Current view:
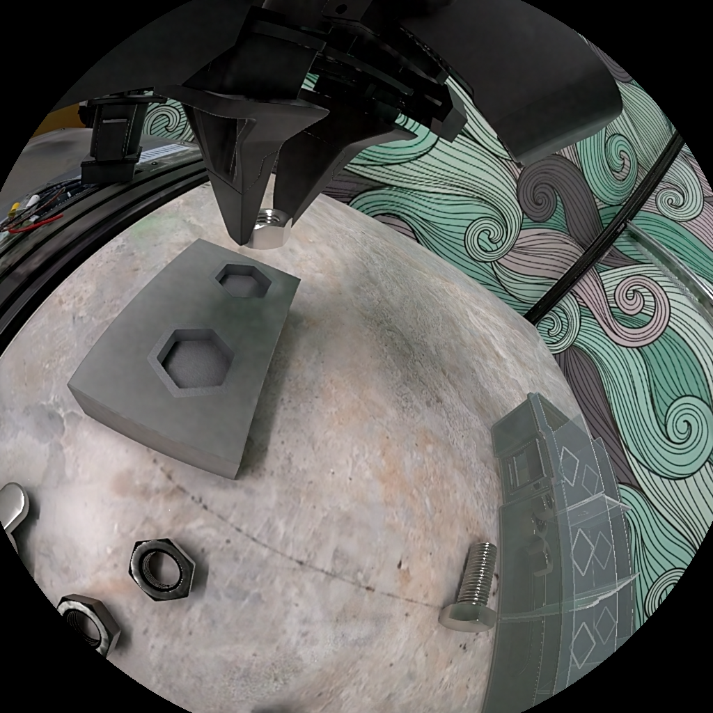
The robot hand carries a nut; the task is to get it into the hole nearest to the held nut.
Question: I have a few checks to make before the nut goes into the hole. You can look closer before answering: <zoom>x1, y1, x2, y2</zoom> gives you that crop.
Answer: <zoom>180, 190, 310, 320</zoom>
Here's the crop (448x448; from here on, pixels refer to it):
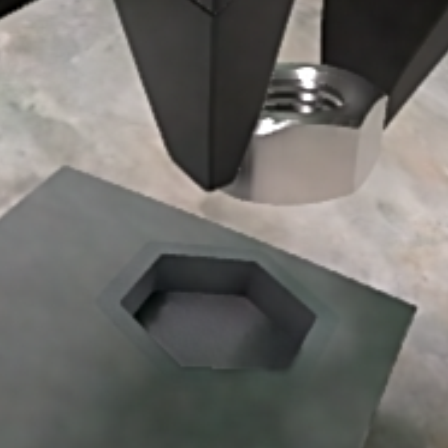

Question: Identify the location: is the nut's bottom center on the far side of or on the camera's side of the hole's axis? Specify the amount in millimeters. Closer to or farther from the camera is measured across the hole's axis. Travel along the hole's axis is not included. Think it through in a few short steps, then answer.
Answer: Bottom at (287, 169), hole at (221, 308)
Gap along the axis ≈ 23.5 mm
Pushed straight in, it lands at (244, 296)
Its miss has a component of 17.8 px away from the camera
Scale that way ≈ 3.77 px/mm
Offset = 17.8 / 3.77 = 4.7 mm
So: 4.7 mm to the far side

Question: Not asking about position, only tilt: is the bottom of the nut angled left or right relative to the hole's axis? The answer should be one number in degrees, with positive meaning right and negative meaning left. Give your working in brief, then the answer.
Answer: Bottom at (287, 169)
10 mm back along its center line: (291, 105)
If it were straight, that would be at (309, 109)
The difference has a component of 18.3 px left
At about 7.12 px/mm, that's 18.3 / 7.12 = 2.6 mm
Its tail end leans asin(2.6 / 10) = 15° that way, so its bottom points right
So: +15

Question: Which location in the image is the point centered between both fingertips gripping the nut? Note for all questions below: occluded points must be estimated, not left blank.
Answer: (282, 140)

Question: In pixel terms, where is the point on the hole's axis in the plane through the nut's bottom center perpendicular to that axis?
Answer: (262, 177)
